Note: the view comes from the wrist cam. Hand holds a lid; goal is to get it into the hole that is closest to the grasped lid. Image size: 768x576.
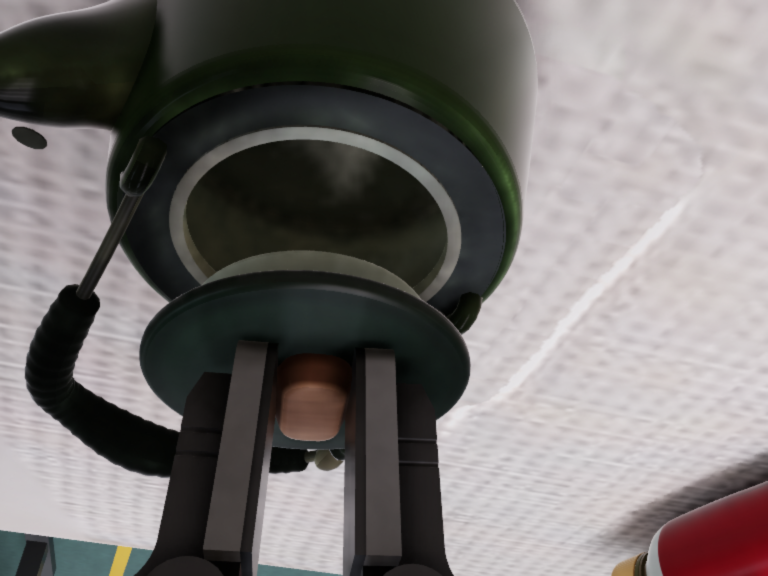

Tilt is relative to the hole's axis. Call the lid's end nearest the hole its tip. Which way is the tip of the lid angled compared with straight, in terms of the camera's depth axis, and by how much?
Toward the camera, 3.0°

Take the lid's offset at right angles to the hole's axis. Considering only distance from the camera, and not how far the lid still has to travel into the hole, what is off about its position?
It is too far from the camera

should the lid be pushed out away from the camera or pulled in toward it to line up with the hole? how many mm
pulled in toward the camera, 7 mm

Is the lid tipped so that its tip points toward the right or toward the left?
Its tip points toward the left.

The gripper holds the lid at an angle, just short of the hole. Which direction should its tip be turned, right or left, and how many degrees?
Right, 1.9 degrees

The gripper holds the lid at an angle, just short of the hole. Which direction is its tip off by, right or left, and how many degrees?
Left, 1.9 degrees

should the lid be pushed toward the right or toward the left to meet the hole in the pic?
toward the left

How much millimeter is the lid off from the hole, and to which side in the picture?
1 mm to the right

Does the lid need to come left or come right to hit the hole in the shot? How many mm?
Left, 1 mm
